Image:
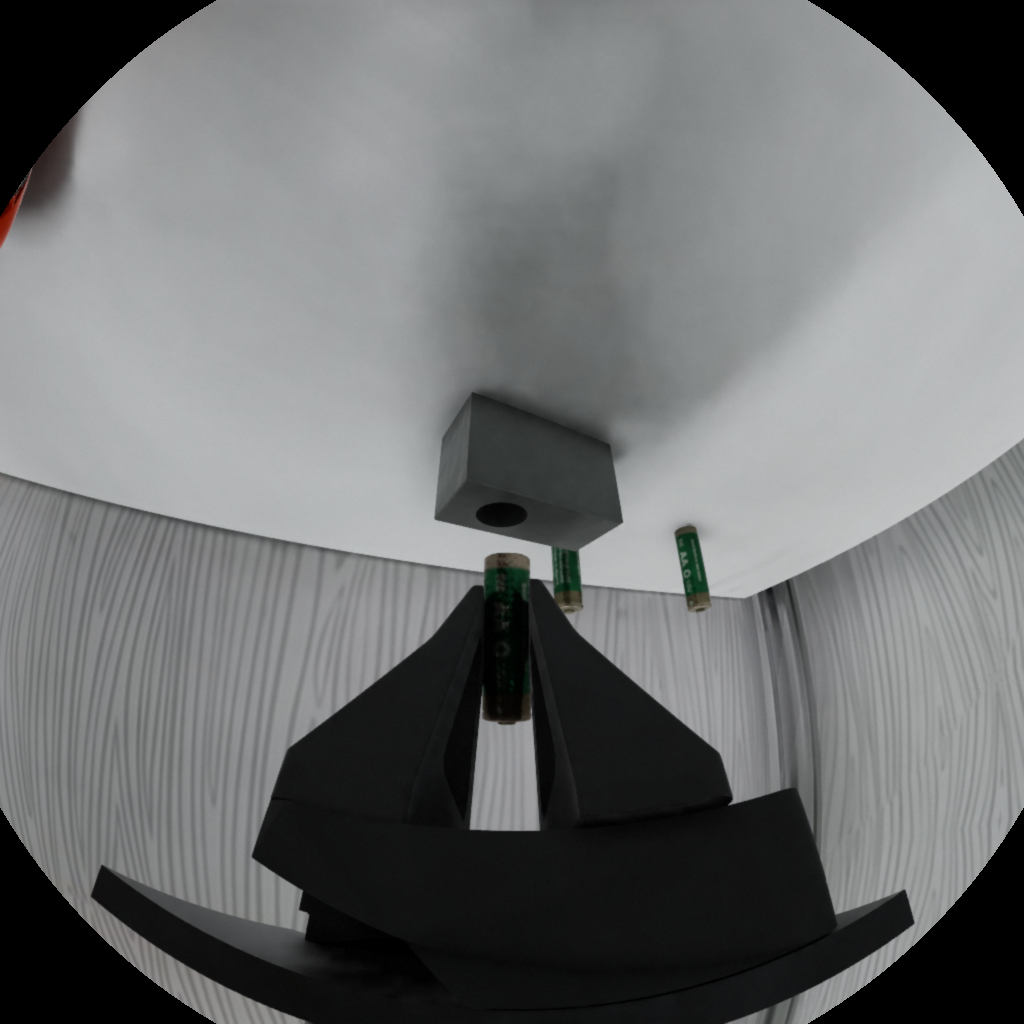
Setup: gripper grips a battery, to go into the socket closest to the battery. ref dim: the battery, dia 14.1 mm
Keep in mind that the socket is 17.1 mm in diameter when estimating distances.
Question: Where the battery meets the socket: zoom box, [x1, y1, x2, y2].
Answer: [300, 400, 640, 740]
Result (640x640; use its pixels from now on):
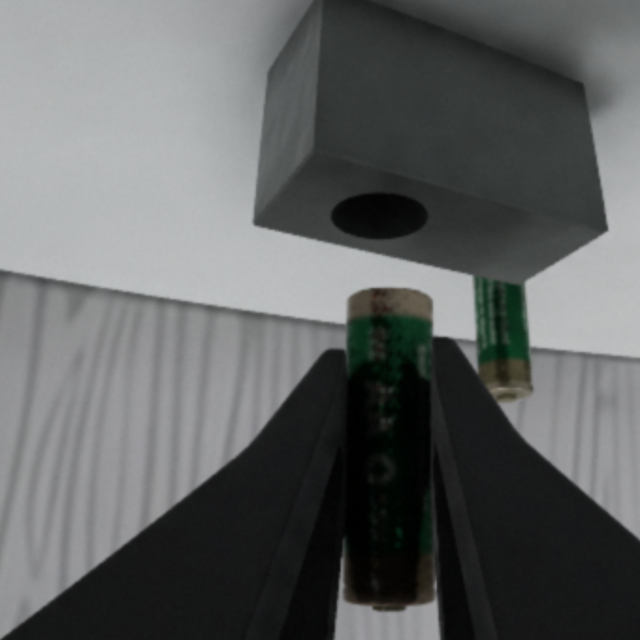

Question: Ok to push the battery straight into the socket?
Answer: No. Tilt the battery's back end 6 degrees toward the camera, pivoting on its leading end. Shift the battery 1.7 mm left and 2.1 mm away from the camera. Then push it straight in.
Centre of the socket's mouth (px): [379, 217]
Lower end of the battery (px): [389, 296]
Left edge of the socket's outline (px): [330, 217]
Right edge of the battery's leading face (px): [432, 296]
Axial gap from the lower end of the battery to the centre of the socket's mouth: 15.9 mm
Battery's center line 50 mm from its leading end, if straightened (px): [392, 610]
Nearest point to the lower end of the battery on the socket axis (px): [379, 301]
